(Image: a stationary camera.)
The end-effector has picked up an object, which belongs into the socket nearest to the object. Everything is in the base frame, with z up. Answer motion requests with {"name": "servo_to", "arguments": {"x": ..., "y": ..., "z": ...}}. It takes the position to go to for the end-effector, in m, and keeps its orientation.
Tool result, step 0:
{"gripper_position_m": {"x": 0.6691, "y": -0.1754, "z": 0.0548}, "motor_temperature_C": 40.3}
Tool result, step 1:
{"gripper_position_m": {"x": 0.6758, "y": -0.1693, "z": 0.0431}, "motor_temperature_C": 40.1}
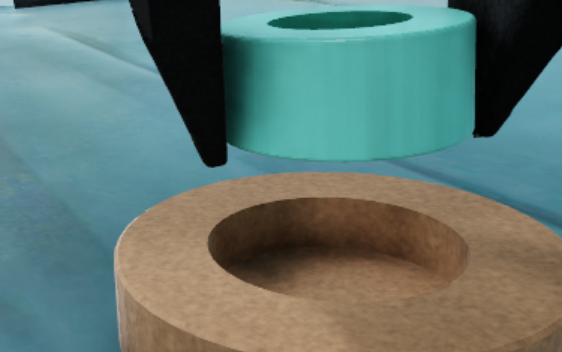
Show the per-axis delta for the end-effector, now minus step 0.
{"x": 0.0067, "y": 0.0061, "z": -0.0117}

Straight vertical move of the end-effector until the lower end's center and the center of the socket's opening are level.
{"name": "servo_to", "arguments": {"x": 0.6758, "y": -0.1693, "z": 0.0206}}
